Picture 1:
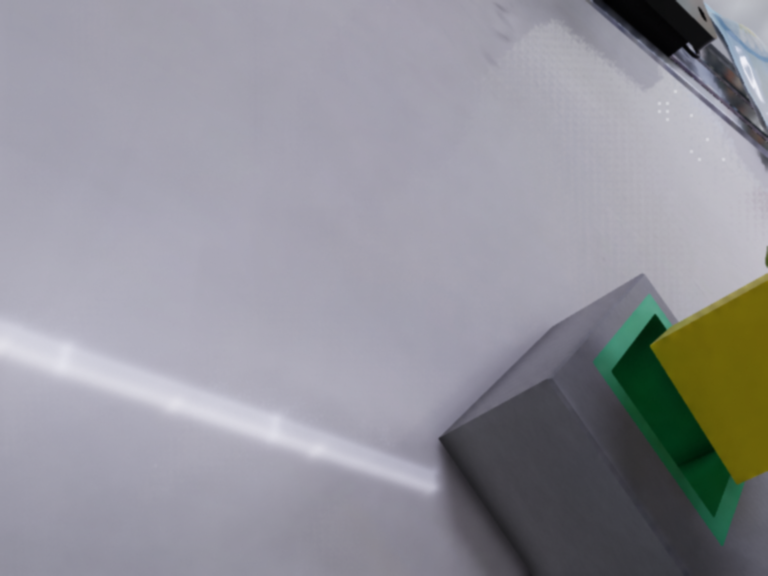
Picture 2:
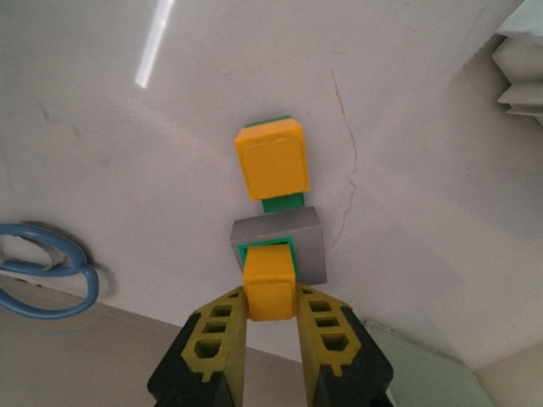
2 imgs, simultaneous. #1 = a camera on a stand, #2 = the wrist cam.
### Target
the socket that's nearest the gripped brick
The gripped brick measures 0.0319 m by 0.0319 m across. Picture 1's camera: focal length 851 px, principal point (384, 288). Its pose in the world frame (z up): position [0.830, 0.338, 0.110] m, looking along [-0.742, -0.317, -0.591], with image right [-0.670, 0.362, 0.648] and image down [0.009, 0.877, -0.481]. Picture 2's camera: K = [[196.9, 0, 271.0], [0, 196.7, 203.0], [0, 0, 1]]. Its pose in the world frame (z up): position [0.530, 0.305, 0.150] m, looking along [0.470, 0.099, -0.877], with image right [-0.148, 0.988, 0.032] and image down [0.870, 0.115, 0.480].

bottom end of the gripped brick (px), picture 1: (700, 399)
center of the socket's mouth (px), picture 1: (682, 407)
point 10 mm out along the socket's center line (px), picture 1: (722, 388)
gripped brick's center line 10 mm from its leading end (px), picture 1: (742, 377)
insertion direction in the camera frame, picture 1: [-0.65, 0.48, 0.59]
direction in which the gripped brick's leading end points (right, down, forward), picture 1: [-0.75, 0.51, 0.41]
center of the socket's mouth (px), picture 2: (269, 261)
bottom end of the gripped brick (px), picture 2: (269, 262)
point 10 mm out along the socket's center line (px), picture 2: (269, 270)
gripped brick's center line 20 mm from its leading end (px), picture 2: (270, 278)
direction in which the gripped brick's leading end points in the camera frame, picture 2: [-0.01, -0.28, 0.96]
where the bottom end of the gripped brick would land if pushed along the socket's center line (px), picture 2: (269, 259)
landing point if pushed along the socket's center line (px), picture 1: (685, 405)

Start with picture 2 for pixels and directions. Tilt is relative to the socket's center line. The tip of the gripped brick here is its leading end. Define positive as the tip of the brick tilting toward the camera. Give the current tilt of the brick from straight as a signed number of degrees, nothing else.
-12

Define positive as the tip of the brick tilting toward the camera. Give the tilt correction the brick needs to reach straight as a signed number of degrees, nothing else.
12

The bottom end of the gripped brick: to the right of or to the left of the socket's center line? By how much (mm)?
0 mm

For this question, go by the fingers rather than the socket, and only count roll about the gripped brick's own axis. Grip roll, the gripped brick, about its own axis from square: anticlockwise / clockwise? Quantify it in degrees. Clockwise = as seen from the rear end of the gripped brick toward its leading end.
1° anticlockwise

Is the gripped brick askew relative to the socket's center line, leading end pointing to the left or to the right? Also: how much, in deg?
1° right

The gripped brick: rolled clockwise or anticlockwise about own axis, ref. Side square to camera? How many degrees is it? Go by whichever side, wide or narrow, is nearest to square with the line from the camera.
3° anticlockwise

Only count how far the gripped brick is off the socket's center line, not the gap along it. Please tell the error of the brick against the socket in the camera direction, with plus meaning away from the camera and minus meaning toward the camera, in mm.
-2 mm

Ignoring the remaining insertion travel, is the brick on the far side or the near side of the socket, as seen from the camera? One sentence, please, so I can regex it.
It is on the near side.

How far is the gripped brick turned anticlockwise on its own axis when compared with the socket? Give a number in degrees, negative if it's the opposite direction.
-8

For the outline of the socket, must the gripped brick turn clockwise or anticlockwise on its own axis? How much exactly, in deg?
8° anticlockwise
